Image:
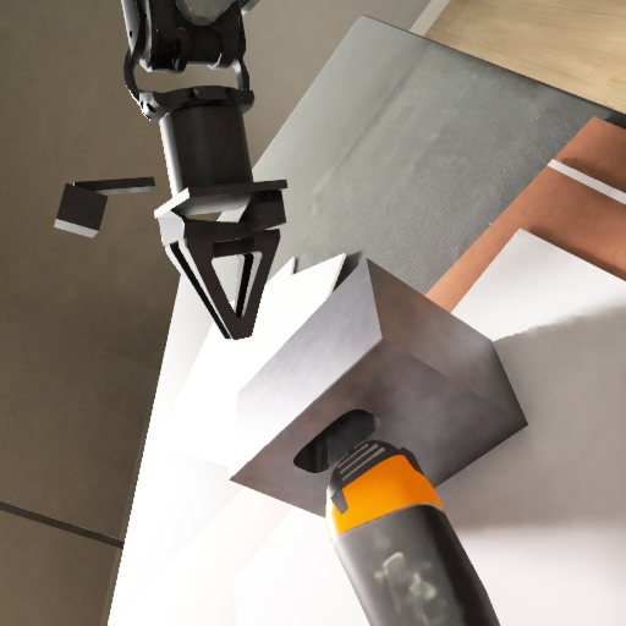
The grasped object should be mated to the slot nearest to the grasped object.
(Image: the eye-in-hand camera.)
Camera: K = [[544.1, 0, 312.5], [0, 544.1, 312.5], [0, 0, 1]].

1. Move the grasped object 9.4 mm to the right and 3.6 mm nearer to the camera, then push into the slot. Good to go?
Not yet. That move goes the wrong way. Tilt the grasped object's back end 12.5 degrees to the left, pivoting on its leading end. Twist it 9.1 degrees anticlockwise, as seen from its back end. Move the grasped object 9.4 mm to the left and 3.6 mm nearer to the camera. Then push it straight in.
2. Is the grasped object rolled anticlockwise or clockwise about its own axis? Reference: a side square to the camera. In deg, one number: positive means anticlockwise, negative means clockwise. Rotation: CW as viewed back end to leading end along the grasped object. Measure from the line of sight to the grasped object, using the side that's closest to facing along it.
27.2
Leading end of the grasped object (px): (358, 457)
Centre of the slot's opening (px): (334, 442)
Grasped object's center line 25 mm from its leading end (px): (378, 506)
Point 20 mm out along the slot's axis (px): (337, 482)
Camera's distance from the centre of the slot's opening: 24.1 cm
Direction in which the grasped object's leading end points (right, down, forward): [-0.24, -0.56, 0.79]
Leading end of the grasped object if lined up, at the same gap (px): (335, 454)
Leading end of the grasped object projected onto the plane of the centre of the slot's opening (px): (357, 445)
